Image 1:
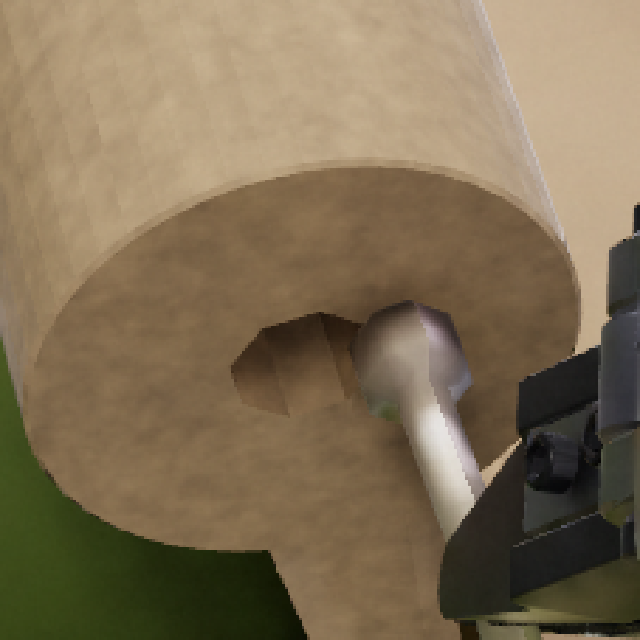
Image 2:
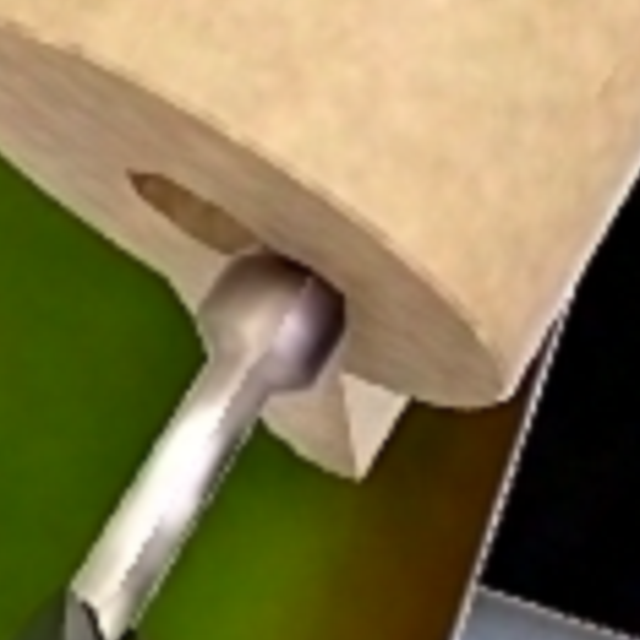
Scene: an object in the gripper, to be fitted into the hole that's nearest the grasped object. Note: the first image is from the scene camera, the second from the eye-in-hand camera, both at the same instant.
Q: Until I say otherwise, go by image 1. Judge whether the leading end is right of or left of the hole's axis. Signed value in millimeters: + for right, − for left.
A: +10

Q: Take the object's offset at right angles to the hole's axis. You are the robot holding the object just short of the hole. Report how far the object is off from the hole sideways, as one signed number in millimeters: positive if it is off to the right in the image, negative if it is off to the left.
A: +10 mm

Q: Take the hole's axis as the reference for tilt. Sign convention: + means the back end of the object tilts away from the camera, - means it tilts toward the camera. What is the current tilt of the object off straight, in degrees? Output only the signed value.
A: -4

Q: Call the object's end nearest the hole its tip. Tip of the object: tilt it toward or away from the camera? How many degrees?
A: Toward, 4°

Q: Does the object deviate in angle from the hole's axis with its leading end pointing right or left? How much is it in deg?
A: left, 2°

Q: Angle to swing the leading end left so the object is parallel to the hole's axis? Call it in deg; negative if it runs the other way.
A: -2

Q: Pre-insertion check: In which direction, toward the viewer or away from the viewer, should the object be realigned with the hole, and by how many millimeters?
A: Away from the viewer, 1 mm

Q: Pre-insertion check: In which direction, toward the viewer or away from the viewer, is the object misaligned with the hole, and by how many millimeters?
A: Toward the viewer, 1 mm
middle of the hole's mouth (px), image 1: (304, 365)
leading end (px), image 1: (399, 334)
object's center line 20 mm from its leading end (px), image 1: (452, 477)
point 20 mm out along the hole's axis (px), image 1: (350, 518)
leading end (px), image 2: (298, 279)
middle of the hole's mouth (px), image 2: (204, 221)
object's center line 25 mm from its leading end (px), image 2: (132, 556)
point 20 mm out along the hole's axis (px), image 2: (67, 434)
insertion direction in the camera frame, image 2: [0.51, -0.79, 0.33]
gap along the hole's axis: 1 mm
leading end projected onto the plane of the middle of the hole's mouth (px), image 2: (304, 271)
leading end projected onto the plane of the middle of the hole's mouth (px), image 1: (397, 328)

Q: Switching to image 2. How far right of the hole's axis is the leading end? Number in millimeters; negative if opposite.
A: +9

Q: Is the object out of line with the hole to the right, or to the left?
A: right
